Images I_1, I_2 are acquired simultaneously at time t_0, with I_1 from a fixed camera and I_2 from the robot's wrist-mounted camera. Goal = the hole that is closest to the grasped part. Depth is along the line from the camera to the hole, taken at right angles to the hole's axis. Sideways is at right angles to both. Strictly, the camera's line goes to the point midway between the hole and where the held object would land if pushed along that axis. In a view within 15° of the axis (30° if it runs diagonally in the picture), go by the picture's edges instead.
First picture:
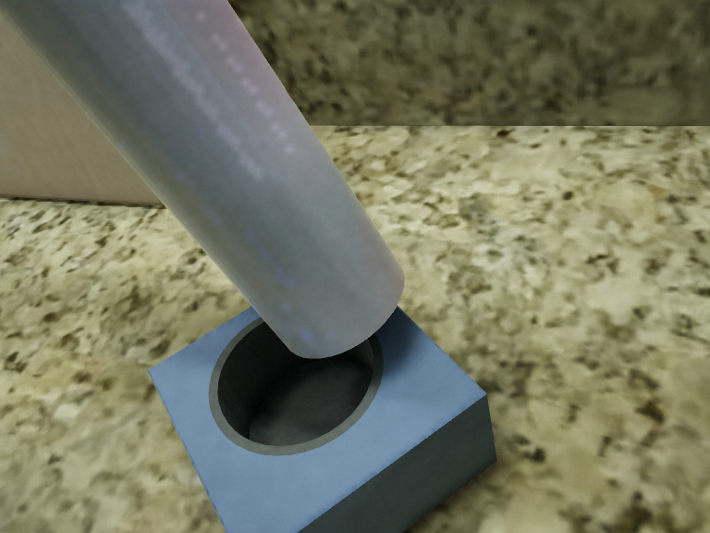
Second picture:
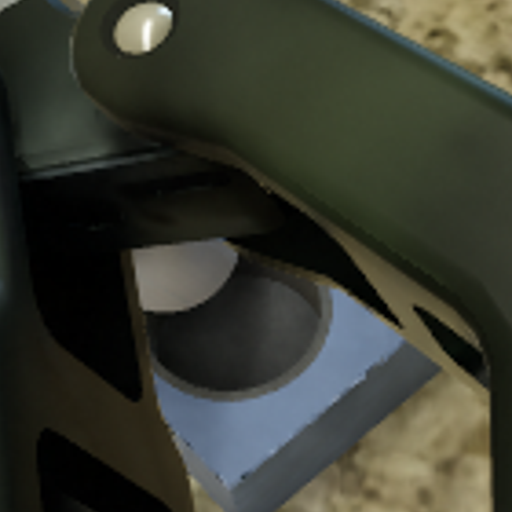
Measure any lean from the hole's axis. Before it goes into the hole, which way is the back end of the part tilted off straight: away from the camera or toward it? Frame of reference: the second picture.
The back end is tilted 17° toward the camera.
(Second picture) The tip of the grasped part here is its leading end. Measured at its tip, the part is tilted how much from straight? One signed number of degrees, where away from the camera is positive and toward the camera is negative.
+17°
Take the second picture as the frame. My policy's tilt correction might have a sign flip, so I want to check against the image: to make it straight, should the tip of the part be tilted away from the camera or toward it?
The tip should be tilted toward the camera.
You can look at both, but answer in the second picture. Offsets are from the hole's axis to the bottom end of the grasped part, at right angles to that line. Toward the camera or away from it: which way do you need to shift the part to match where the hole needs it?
Toward
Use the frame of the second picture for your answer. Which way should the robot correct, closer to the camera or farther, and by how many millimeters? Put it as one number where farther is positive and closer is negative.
-16.4 mm
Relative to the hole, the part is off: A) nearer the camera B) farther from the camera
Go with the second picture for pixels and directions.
B
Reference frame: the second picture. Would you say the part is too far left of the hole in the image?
Yes
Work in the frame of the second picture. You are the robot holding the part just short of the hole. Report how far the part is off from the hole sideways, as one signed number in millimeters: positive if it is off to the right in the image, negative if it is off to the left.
-8.5 mm
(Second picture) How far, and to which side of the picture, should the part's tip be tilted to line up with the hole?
11° to the left
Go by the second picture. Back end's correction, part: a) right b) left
a
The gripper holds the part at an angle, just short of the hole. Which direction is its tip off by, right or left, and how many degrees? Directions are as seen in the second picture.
Right, 11 degrees
